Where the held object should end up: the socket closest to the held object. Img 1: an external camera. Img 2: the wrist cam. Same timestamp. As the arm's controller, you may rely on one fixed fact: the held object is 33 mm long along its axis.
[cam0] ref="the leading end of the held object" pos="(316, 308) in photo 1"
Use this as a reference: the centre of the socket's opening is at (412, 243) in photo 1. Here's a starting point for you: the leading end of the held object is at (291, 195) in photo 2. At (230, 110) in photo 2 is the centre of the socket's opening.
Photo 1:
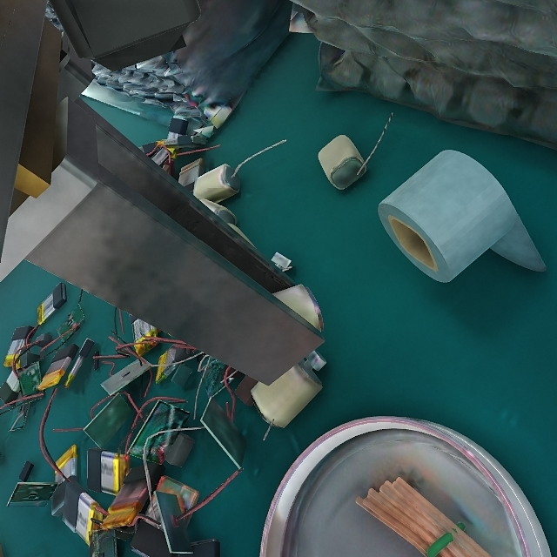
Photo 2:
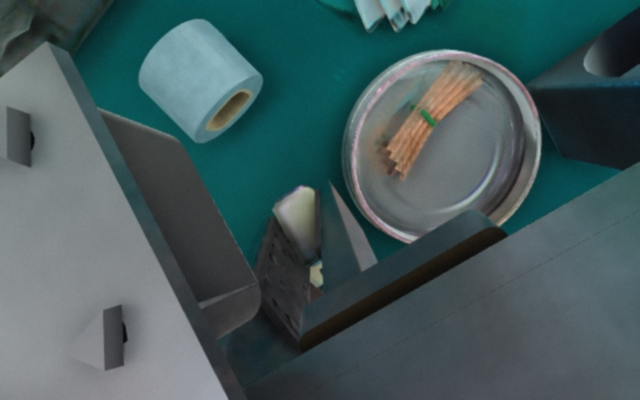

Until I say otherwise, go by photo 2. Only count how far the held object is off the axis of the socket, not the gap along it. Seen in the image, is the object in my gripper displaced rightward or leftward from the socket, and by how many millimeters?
Leftward, 5.8 mm
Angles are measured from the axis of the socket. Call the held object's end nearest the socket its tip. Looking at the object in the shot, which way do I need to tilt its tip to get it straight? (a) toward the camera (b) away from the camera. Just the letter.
a
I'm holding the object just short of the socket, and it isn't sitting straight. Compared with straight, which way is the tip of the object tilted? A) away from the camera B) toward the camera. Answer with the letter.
A
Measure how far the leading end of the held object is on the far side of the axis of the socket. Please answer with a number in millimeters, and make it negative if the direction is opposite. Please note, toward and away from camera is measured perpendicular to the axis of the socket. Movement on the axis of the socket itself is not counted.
1.8
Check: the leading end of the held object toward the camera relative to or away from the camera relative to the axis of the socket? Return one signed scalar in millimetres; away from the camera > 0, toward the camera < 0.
1.8
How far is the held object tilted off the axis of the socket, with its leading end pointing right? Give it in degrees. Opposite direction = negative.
14
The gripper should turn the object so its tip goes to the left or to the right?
So the tip goes to the left.
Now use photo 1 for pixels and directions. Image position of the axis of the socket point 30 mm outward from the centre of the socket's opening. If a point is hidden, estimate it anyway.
(340, 304)
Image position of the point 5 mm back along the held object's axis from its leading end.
(301, 313)
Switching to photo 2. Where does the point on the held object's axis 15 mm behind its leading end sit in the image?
(312, 231)
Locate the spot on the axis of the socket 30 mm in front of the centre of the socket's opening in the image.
(290, 171)
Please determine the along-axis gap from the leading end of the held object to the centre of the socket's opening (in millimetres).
36.1 mm
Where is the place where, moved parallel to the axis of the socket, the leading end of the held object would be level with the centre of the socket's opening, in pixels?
(219, 123)
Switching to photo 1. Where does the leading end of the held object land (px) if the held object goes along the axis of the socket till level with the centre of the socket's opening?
(401, 236)
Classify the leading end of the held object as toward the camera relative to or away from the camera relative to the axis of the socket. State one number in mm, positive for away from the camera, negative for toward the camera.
4.6
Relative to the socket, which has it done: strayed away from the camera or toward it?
away
